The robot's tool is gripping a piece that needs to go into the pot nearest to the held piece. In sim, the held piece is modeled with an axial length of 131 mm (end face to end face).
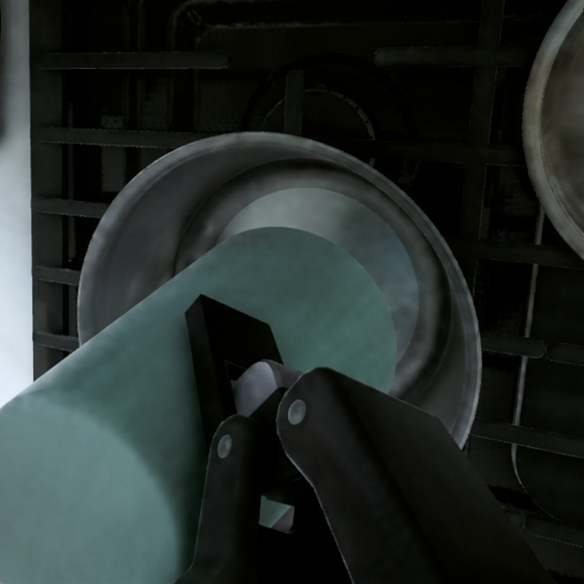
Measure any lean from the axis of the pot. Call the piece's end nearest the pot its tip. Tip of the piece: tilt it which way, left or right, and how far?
2° to the left

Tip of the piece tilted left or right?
Right

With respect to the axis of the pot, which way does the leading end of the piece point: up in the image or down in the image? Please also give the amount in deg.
Down, 1 degree

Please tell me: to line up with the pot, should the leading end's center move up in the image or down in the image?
Down

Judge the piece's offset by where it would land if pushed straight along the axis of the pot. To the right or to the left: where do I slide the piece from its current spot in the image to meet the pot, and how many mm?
To the left, 23.5 mm

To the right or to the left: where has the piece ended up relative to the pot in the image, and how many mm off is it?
To the right, 23.5 mm

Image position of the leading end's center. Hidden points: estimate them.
x=281, y=338

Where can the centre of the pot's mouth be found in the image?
x=251, y=343

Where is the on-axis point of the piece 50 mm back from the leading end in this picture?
x=230, y=383

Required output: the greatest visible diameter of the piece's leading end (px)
232 px

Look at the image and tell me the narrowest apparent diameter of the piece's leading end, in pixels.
205 px

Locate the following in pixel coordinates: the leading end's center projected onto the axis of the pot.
x=225, y=367

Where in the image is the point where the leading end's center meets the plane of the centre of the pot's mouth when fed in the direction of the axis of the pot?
x=302, y=316
